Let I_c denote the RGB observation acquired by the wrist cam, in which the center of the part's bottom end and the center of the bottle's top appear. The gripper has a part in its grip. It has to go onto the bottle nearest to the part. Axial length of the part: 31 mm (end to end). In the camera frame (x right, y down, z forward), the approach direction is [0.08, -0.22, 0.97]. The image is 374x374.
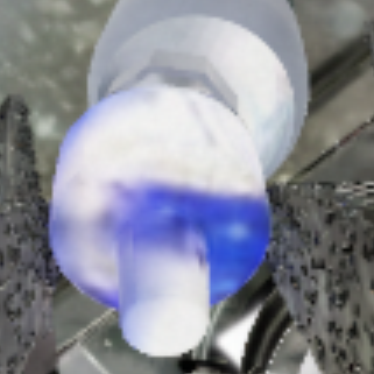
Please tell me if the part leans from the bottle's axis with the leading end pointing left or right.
Left

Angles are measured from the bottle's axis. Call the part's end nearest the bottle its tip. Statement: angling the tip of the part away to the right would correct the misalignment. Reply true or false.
true

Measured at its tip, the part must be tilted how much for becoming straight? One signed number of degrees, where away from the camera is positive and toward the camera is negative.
+11.5°

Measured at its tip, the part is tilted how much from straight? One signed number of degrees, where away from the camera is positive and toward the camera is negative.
-11.5°

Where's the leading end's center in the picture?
(157, 172)

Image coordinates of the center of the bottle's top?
(168, 133)

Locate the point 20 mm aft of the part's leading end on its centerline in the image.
(161, 262)

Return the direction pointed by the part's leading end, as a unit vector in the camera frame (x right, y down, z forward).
[-0.03, -0.43, 0.90]

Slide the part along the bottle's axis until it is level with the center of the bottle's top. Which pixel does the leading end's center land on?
(166, 134)
